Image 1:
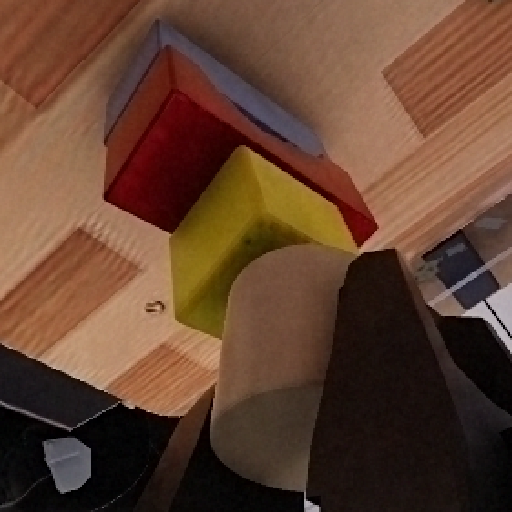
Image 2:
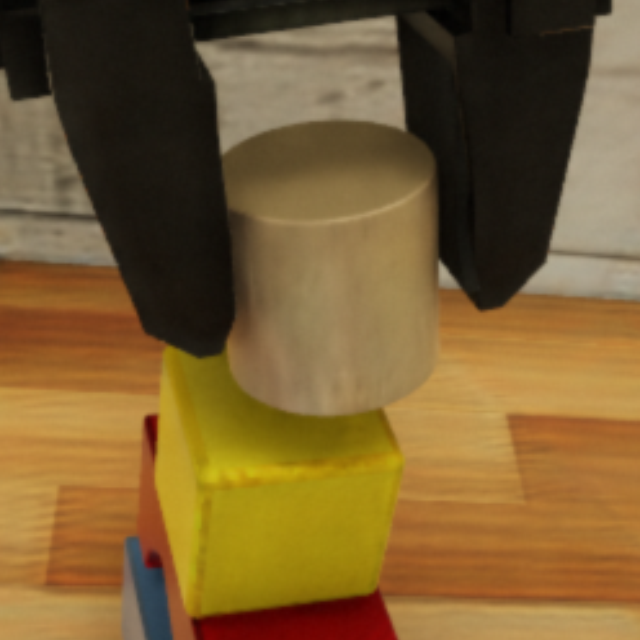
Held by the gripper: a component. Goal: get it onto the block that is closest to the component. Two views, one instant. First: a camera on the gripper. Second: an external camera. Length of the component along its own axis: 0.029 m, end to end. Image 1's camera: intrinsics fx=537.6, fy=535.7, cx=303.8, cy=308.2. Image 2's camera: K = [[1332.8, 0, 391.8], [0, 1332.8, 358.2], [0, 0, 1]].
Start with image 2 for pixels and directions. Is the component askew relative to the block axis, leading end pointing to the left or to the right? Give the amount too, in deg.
right, 10.6°
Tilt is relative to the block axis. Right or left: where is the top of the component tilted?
left
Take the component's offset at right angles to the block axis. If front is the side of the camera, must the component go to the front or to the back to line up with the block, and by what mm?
To the front, 1.7 mm.
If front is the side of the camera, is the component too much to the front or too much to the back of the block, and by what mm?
Too much to the back, 1.7 mm.
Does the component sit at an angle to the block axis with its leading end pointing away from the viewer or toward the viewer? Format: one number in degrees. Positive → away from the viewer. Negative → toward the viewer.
-6.1
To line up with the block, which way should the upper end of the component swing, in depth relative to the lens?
Toward the lens
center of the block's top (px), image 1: (276, 303)
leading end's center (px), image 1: (308, 306)
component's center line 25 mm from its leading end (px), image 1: (311, 422)
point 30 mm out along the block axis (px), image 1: (311, 431)
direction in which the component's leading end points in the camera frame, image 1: [-0.01, -0.69, 0.73]
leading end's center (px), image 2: (334, 356)
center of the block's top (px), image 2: (280, 396)
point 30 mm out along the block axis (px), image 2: (303, 221)
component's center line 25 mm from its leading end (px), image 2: (324, 194)
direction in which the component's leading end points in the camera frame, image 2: [0.03, 0.83, 0.55]
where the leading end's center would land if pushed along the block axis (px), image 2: (328, 395)
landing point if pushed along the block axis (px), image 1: (300, 281)
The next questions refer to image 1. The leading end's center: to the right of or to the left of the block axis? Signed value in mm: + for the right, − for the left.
5.7
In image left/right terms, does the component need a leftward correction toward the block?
Yes
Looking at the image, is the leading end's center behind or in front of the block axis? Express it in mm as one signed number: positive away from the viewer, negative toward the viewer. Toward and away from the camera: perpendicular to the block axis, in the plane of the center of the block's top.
-3.7
